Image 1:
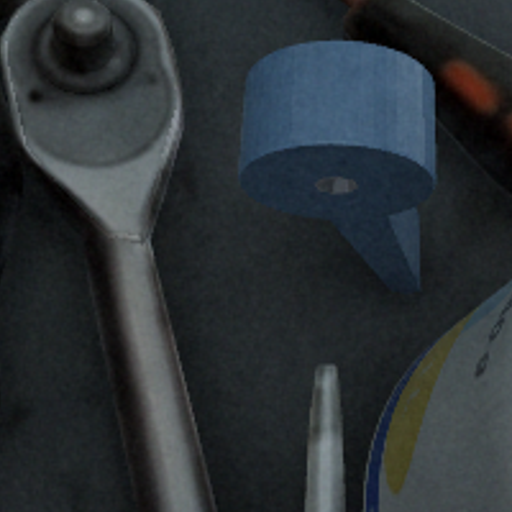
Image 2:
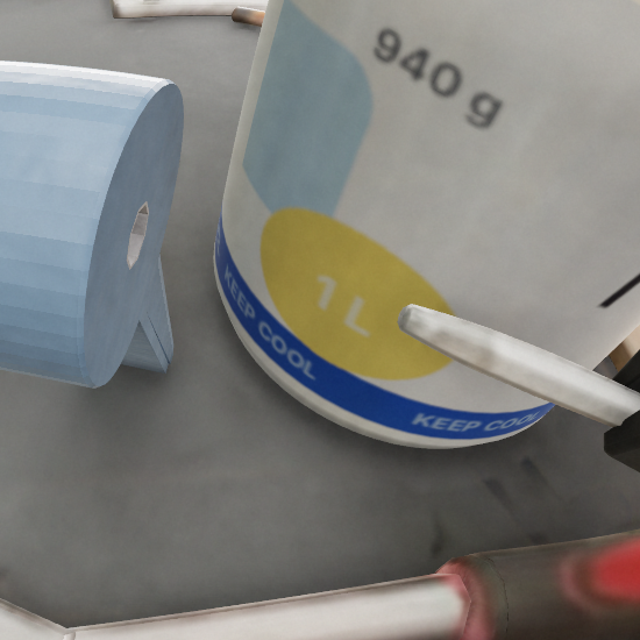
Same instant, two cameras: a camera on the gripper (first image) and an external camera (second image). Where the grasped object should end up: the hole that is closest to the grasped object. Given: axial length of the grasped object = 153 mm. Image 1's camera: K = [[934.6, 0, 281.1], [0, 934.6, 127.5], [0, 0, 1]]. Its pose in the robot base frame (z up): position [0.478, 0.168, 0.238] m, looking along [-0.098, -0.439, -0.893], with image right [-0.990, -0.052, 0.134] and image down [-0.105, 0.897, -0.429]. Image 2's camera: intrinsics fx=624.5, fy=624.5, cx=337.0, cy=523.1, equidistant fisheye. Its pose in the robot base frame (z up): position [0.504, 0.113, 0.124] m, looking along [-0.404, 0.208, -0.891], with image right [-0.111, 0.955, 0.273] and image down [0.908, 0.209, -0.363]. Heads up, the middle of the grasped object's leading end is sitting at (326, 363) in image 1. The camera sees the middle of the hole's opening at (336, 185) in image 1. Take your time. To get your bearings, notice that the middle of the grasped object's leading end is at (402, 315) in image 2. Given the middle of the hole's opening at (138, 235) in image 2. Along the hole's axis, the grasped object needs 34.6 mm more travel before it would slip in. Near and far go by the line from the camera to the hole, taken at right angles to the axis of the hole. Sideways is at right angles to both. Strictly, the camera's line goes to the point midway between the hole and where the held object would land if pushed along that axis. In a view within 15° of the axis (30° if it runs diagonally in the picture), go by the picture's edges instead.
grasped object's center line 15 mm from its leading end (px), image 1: (325, 450)
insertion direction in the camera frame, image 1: [0.05, -0.90, 0.44]
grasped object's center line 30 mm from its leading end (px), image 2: (575, 390)
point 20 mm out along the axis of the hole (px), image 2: (296, 271)
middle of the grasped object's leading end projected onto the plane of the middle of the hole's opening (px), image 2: (136, 249)
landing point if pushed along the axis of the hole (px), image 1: (332, 189)

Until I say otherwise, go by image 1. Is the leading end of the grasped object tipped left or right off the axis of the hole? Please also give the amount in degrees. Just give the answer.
left, 1°

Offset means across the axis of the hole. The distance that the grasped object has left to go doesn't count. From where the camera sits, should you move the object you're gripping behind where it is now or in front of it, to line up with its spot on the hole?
In front

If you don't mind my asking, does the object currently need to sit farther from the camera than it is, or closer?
closer

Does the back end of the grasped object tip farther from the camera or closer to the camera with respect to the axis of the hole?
farther

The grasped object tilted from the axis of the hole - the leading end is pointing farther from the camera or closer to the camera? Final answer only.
closer
